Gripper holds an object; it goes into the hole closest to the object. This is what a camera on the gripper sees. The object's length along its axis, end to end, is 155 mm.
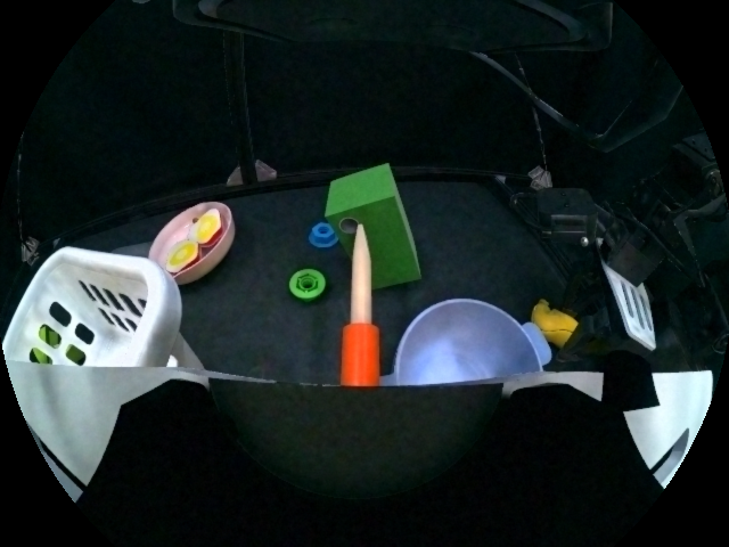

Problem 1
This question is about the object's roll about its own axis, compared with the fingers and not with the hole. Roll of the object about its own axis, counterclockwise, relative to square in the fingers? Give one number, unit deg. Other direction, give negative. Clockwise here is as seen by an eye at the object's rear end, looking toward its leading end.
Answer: +14
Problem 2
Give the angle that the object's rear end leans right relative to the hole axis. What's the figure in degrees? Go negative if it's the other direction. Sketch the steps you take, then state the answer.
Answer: Leading end at [362, 229]
50 mm back along its center line: [361, 289]
If it were straight, that would be at [362, 285]
The difference has a component of 0.8 px left
At about 1.65 px/mm, that's 0.8 / 1.65 = 0.5 mm
Its rear end leans asin(0.5 / 50) = 1° that way, so its leading end points right
Answer: -1
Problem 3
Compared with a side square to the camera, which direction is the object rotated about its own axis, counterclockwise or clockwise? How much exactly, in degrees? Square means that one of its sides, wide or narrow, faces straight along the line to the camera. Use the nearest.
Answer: 14 degrees counterclockwise
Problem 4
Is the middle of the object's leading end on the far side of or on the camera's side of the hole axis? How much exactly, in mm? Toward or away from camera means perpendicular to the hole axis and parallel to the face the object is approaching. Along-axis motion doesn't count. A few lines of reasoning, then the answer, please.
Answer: Leading end at [362, 229], hole at [349, 225]
Gap along the axis ≈ 6.8 mm
Pushed straight in, it lands at [362, 224]
Its miss has a component of 2.0 px towards the camera
Scale that way ≈ 1.02 px/mm
Offset = 2.0 / 1.02 = 2.0 mm
Answer: 2.0 mm to the camera's side
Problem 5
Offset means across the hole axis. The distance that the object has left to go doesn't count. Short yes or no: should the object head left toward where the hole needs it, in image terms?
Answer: Yes
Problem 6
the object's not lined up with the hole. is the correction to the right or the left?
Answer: to the left
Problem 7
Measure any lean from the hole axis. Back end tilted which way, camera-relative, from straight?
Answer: Away from the camera.
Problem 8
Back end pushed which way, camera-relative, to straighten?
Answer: Toward the camera.
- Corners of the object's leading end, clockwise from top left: [357, 224], [362, 223], [366, 235], [362, 236]
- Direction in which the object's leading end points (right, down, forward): [0.01, -0.83, 0.55]
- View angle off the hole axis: 40 degrees
